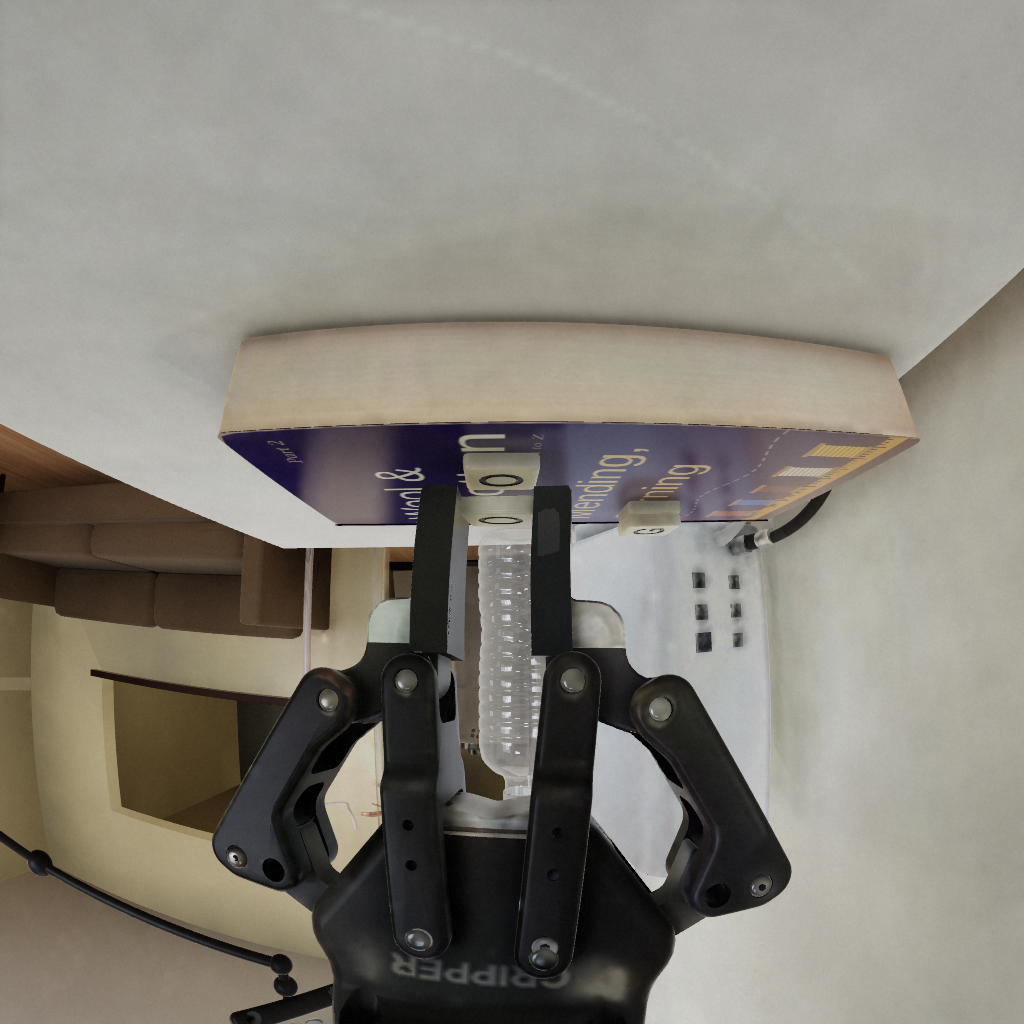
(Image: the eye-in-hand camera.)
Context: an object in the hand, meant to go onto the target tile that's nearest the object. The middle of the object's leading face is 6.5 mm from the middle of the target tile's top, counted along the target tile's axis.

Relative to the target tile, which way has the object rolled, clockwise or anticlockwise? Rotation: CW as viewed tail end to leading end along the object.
Anticlockwise

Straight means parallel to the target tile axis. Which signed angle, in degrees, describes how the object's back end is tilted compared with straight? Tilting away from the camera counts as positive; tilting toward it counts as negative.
+2.5°

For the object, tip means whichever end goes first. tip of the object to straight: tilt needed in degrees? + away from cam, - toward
+2.5°

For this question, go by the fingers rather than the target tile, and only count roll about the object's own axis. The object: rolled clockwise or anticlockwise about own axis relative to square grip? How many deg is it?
2.1 degrees anticlockwise

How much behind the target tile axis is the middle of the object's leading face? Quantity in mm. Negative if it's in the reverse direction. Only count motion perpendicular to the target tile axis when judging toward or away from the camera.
0
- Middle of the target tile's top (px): (501, 480)
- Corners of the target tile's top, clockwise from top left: (462, 469), (541, 468), (535, 490), (466, 491)
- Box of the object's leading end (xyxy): [457, 495, 540, 511]
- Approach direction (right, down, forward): [-0.02, -0.97, 0.24]
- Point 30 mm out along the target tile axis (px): (502, 594)
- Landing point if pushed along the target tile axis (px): (501, 480)
